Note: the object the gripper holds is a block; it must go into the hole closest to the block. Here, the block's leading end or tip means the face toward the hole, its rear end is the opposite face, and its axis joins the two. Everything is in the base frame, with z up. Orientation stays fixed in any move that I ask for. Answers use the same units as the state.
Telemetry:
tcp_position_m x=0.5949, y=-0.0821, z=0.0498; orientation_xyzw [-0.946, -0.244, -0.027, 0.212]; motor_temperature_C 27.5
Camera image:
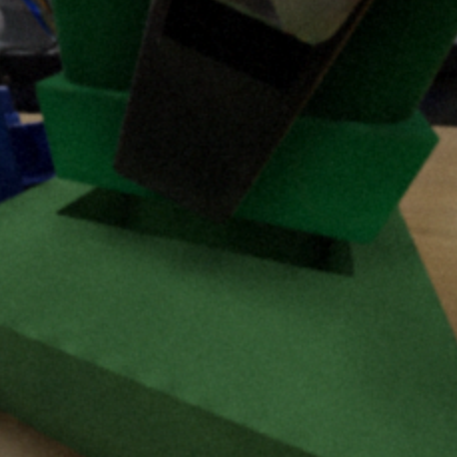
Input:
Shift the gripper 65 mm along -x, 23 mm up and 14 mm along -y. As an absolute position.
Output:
x=0.5299, y=-0.0961, z=0.0728
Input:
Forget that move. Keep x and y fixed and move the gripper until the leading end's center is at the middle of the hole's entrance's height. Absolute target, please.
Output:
x=0.5949, y=-0.0821, z=0.0400
